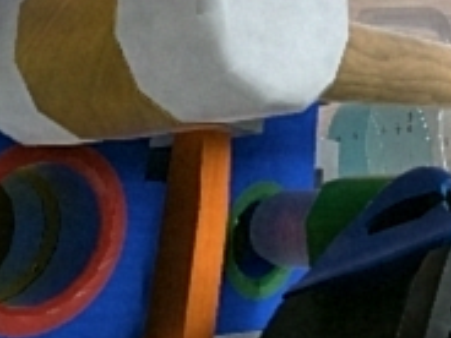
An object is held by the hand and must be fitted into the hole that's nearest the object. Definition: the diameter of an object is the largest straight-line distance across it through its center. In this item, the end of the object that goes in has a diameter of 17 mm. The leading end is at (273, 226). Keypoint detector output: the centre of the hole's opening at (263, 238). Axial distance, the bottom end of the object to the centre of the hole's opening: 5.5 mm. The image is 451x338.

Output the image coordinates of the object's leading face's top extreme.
(276, 193)

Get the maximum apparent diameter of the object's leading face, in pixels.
68 px

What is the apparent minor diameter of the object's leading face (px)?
49 px

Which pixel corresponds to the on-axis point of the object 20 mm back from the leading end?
(332, 229)

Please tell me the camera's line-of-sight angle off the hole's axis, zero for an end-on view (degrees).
47°

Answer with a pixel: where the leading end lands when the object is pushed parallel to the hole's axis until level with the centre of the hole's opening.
(256, 227)

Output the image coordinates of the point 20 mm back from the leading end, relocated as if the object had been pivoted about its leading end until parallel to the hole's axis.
(340, 223)

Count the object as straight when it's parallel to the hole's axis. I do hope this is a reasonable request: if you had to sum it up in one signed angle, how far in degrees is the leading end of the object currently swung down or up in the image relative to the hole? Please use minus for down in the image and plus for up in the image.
+3°

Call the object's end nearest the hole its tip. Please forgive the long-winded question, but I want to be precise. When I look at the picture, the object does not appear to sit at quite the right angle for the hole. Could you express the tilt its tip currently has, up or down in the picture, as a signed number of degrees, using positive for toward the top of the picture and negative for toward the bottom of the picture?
+3°

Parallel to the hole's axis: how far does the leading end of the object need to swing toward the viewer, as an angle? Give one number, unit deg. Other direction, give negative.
8

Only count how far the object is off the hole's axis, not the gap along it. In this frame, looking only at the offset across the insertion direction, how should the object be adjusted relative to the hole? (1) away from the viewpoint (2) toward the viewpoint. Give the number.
1

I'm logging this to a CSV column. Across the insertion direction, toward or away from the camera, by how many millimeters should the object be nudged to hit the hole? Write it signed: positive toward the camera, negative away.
-3

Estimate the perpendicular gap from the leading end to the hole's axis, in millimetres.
4 mm
